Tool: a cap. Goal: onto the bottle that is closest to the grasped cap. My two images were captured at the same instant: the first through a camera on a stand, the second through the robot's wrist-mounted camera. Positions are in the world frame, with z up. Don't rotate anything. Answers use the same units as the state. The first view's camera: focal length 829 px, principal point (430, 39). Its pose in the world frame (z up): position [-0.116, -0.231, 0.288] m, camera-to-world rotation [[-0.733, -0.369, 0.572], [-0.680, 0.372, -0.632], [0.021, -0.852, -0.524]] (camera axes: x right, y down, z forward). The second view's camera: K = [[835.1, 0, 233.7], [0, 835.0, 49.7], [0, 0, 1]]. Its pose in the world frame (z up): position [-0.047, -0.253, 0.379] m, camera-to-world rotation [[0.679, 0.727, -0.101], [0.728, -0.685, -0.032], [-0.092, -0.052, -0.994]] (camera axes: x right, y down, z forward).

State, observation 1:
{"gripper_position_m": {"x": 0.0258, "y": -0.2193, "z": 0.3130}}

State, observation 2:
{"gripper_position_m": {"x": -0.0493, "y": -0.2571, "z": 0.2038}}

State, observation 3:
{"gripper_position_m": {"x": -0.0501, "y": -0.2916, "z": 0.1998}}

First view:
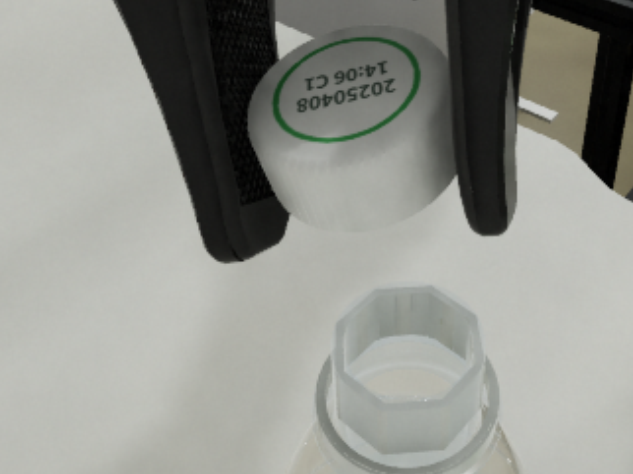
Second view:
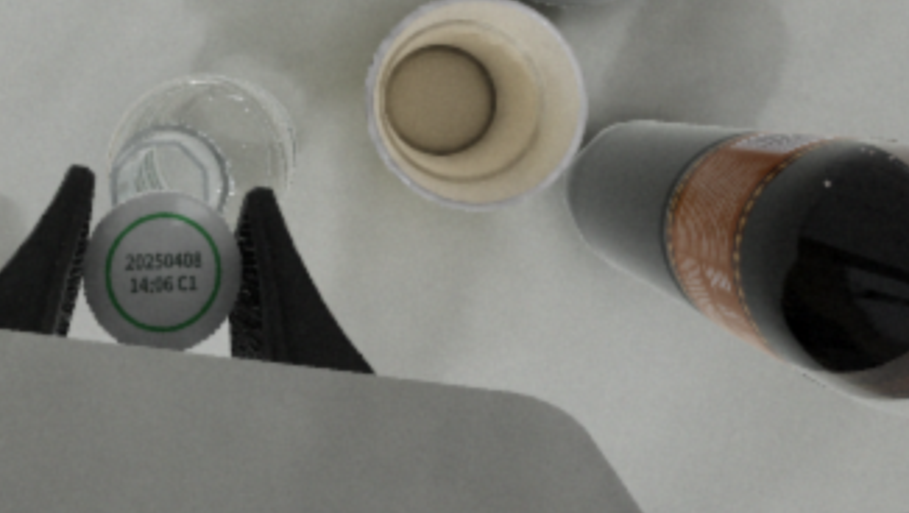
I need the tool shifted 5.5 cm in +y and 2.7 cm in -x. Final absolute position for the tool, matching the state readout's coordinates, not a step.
{"x": -0.0771, "y": -0.2366, "z": 0.1998}
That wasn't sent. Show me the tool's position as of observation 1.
{"x": 0.0258, "y": -0.2193, "z": 0.3130}
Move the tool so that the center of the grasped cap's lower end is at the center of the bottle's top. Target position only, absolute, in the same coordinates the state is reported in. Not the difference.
{"x": -0.0628, "y": -0.2875, "z": 0.1703}
